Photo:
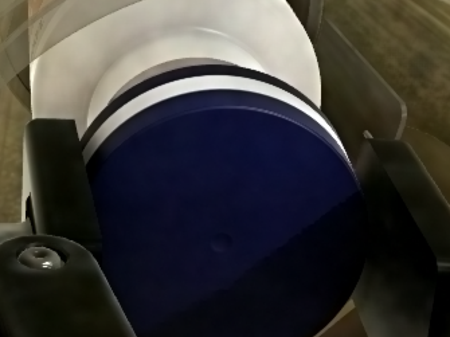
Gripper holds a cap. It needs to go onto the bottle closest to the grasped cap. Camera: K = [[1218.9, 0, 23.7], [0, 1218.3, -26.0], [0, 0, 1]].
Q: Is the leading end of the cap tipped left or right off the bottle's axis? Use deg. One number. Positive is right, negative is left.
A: 1

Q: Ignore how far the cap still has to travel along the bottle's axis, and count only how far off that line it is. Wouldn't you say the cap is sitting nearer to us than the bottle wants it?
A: Yes

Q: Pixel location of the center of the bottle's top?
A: (192, 152)

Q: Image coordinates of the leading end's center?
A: (206, 195)

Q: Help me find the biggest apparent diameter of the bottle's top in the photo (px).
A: 203 px

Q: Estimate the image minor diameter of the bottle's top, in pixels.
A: 184 px

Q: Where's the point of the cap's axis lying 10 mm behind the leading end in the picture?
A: (217, 230)

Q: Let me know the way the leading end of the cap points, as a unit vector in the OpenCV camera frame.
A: [0.00, -0.29, 0.96]

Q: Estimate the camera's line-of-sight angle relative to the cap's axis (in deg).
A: 28 degrees

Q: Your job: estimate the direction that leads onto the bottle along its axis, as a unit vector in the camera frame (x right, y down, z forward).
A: [-0.01, -0.28, 0.96]

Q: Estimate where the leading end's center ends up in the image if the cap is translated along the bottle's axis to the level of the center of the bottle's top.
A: (189, 143)
